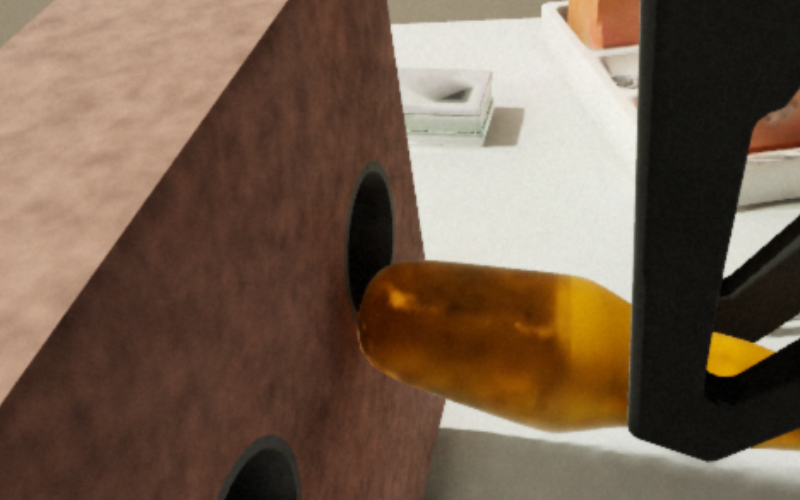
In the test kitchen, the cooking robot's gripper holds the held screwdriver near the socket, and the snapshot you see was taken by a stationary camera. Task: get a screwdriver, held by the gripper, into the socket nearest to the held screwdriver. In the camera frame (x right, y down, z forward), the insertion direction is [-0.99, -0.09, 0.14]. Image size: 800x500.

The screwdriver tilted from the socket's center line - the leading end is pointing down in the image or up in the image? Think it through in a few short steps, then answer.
Leading end at [364, 309]
30 mm back along its center line: [543, 350]
If it were straight, that would be at [547, 324]
The difference has a component of 26.8 px down in the image
At about 6.27 px/mm, that's 26.8 / 6.27 = 4.3 mm
Its tail end leans asin(4.3 / 30) = 8° that way, so its leading end points up in the image
Final answer: up

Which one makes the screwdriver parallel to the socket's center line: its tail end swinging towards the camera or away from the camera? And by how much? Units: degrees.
towards, 3°

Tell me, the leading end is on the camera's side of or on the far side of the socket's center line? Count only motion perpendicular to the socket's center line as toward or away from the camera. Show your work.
Leading end at [364, 309], socket at [372, 247]
Gap along the axis ≈ 1.7 mm
Pushed straight in, it lands at [354, 308]
Its miss has a component of 14.9 px towards the camera
Scale that way ≈ 1.83 px/mm
Offset = 14.9 / 1.83 = 8.1 mm
Final answer: camera's side

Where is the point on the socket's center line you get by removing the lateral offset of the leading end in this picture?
[382, 247]

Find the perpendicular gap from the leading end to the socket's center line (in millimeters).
13.2 mm
